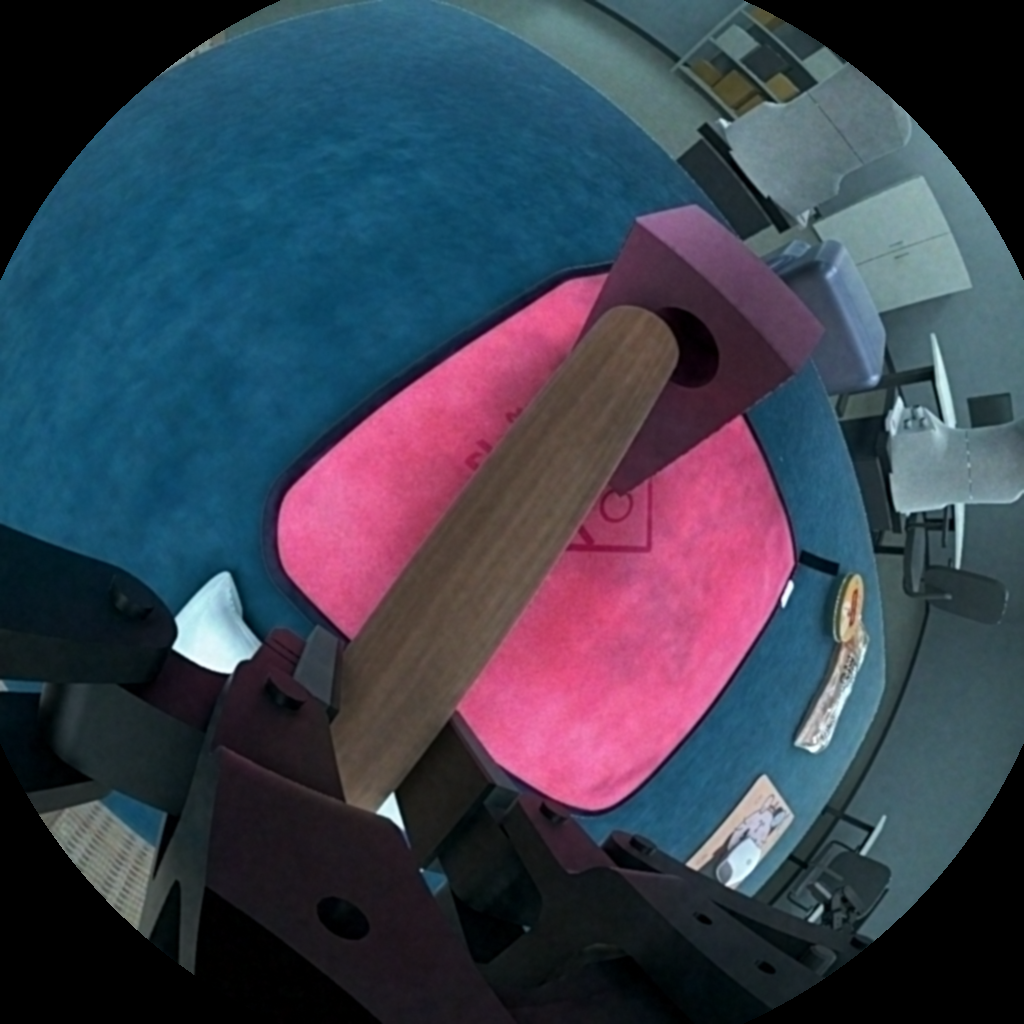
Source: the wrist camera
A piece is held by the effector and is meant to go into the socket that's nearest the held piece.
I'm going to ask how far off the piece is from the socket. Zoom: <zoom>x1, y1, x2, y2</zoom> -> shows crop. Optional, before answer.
<zoom>360, 250, 800, 690</zoom>
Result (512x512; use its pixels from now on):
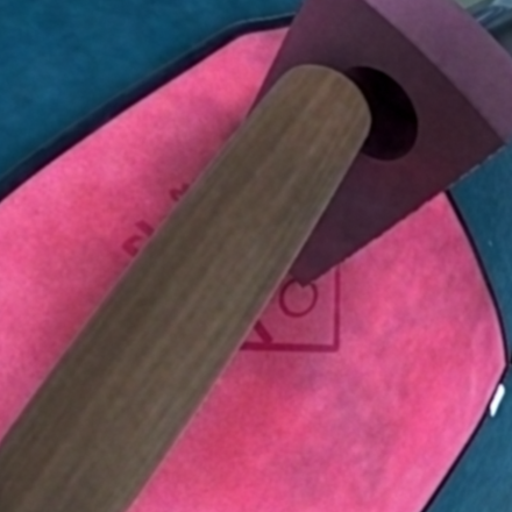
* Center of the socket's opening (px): (371, 114)
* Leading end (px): (325, 103)
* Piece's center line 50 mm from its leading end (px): (220, 254)
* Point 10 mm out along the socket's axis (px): (350, 130)
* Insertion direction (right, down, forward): [0.74, -0.62, 0.27]
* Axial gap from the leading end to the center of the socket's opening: 7 mm
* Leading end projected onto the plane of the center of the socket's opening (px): (341, 93)
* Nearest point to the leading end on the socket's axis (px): (357, 125)

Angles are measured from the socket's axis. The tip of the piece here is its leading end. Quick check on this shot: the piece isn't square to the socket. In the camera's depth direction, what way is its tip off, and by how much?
Away from the camera, 2°

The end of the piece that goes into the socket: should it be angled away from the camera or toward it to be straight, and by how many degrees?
Toward the camera, 2°

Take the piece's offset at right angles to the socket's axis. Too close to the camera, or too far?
Too far.

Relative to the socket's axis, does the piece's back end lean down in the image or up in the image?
Down

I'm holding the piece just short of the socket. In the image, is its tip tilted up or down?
Up
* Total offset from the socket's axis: 10 mm
